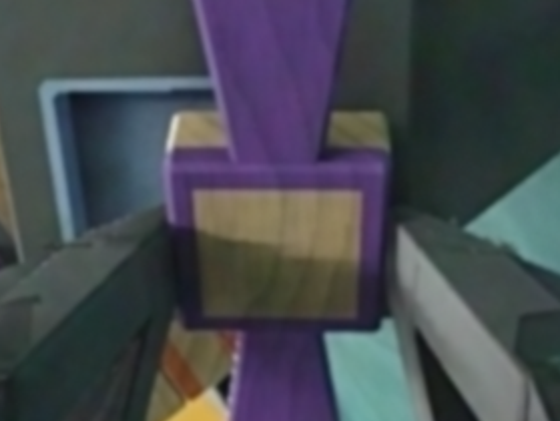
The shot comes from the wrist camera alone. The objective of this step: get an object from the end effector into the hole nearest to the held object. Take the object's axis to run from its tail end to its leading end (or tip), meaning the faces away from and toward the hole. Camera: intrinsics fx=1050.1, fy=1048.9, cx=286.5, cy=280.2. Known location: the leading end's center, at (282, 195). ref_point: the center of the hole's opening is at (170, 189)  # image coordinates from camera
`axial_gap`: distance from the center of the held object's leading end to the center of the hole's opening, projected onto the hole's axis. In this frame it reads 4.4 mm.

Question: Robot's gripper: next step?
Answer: Swing the object's tail end 8° closer to the camera, pivoting on its leading end. Move the object 18 mm left and 5 mm farther from the camera. Then guide it straight in.
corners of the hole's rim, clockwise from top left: (50, 91), (270, 87), (279, 278), (80, 280)
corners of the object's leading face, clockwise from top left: (174, 107), (387, 108), (378, 274), (190, 272)
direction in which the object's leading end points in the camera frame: [0.03, -0.63, 0.77]
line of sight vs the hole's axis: 27°
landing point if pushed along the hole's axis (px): (283, 183)
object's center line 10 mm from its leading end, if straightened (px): (279, 225)
